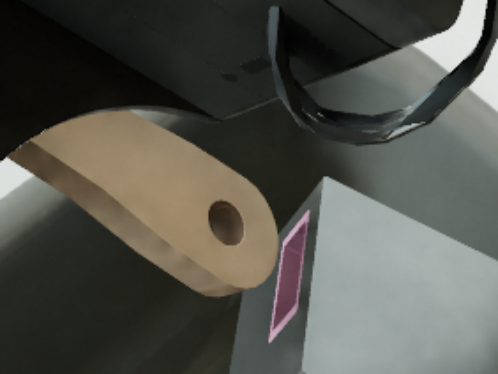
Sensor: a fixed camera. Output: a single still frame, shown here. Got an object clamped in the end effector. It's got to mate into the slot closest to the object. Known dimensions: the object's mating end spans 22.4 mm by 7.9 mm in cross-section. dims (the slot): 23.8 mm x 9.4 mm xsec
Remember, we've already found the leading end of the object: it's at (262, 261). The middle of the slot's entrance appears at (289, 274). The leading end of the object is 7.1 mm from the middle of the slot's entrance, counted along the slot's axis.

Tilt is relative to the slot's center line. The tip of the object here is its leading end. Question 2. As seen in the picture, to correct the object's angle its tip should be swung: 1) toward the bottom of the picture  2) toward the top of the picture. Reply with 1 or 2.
2
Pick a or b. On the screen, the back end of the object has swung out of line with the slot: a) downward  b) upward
b
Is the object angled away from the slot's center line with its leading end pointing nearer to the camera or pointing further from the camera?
Further
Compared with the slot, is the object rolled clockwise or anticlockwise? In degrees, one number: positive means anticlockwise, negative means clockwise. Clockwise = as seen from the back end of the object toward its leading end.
-16
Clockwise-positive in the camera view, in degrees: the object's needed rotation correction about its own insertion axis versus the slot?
-16°
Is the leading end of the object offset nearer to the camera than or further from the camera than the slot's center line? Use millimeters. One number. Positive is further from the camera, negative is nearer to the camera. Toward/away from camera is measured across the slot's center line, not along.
-4.4
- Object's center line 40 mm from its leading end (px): (97, 153)
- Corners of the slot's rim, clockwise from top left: (306, 219), (295, 304), (272, 332), (284, 247)
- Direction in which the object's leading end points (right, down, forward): [0.54, 0.42, 0.73]
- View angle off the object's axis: 54 degrees
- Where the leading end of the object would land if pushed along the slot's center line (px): (296, 276)
